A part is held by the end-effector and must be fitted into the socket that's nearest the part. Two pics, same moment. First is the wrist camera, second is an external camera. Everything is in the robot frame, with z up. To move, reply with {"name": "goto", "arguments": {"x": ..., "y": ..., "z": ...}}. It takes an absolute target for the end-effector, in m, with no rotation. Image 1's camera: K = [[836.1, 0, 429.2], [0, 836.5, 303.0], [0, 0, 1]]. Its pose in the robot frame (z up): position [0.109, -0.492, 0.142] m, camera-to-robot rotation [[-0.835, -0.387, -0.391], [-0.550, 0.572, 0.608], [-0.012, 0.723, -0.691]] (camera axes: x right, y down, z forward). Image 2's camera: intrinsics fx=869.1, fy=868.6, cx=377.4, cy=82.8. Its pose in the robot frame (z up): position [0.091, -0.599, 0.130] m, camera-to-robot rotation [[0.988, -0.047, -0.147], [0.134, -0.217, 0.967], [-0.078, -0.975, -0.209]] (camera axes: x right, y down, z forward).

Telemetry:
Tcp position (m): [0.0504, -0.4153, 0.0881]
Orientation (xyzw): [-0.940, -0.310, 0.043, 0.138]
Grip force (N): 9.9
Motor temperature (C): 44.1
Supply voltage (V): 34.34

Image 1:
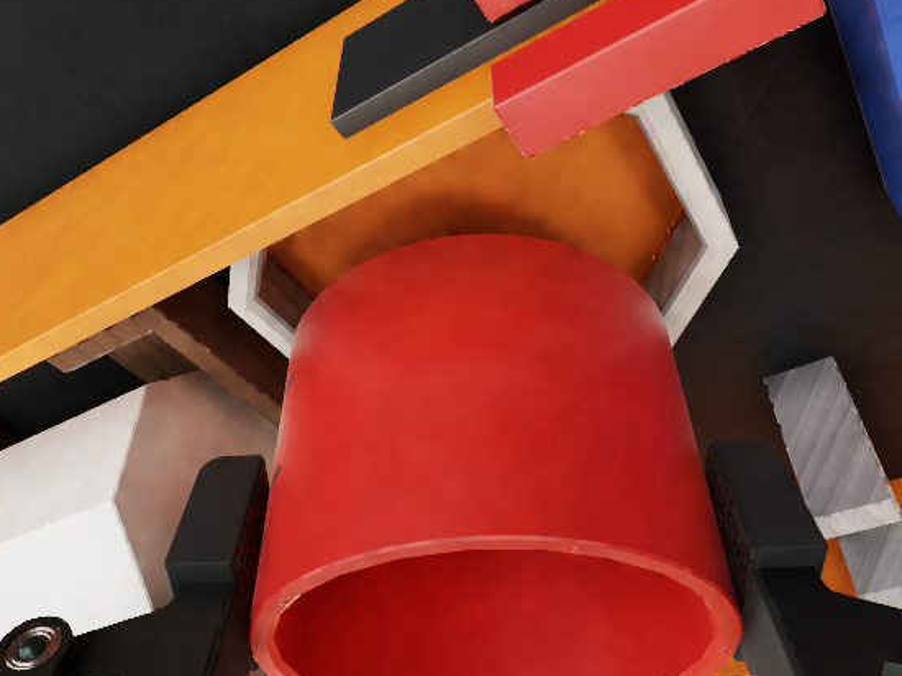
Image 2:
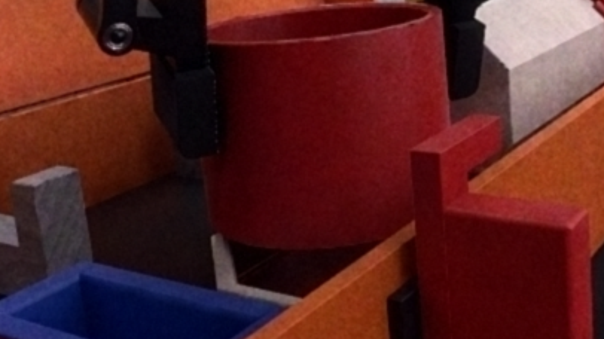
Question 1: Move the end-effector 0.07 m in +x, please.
{"name": "goto", "arguments": {"x": 0.1204, "y": -0.4153, "z": 0.0881}}
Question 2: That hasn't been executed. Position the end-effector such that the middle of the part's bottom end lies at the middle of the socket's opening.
{"name": "goto", "arguments": {"x": 0.0607, "y": -0.4282, "z": 0.0851}}
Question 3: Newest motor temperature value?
44.1 C
